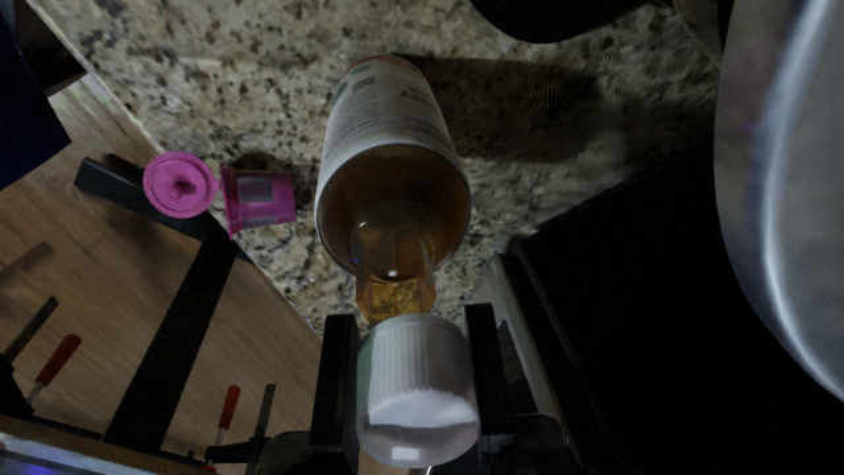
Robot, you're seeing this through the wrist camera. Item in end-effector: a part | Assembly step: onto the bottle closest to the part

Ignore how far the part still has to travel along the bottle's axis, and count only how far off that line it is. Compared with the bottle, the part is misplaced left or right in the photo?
Right
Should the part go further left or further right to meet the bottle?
left
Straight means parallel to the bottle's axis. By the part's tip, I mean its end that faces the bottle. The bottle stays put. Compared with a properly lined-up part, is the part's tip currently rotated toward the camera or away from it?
The tip is rotated 2° toward the camera.
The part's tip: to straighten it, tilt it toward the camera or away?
Away, by 2°.
